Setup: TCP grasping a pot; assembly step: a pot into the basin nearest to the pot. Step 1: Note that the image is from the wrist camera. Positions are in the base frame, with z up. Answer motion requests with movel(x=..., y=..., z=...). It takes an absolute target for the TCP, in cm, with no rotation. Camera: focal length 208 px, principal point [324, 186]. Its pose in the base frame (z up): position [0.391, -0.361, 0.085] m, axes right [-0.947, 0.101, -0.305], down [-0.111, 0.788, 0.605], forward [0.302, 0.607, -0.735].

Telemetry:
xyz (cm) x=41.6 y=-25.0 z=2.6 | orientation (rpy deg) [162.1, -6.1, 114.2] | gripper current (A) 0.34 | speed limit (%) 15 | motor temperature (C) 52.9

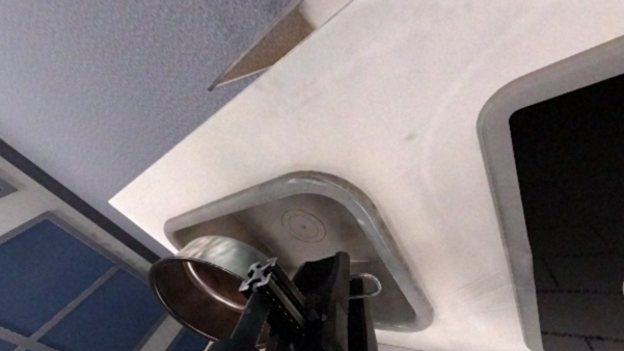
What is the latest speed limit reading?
15%

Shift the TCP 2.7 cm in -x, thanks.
movel(x=38.9, y=-25.0, z=2.6)
